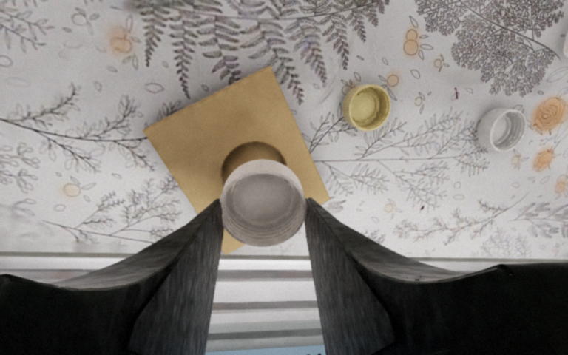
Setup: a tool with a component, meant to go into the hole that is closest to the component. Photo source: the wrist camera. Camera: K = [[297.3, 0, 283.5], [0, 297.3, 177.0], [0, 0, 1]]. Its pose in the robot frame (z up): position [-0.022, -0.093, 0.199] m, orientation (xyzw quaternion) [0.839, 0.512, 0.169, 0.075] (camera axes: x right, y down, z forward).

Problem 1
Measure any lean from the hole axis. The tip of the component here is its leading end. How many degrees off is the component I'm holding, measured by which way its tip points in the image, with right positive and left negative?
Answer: 10°

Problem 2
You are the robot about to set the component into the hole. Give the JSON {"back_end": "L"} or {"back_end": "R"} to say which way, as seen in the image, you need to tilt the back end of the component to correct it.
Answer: {"back_end": "R"}

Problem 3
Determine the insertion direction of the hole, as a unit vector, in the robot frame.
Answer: [0.00, 0.00, -1.00]

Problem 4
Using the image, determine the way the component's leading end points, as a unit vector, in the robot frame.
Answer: [-0.04, 0.17, -0.98]

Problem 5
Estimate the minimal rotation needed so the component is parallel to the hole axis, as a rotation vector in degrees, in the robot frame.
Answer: [-10, -3, 0]

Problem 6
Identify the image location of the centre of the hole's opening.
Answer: [255, 174]

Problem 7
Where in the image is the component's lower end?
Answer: [263, 194]

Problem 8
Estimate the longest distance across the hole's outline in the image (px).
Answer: 68

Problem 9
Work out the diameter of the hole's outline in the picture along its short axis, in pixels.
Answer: 64

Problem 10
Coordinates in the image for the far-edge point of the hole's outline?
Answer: [266, 203]

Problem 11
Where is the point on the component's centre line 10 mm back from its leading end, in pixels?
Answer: [263, 204]

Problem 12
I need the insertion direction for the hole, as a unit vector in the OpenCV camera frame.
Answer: [-0.21, -0.30, 0.93]

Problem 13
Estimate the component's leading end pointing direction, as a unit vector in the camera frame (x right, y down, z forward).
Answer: [-0.07, -0.41, 0.91]
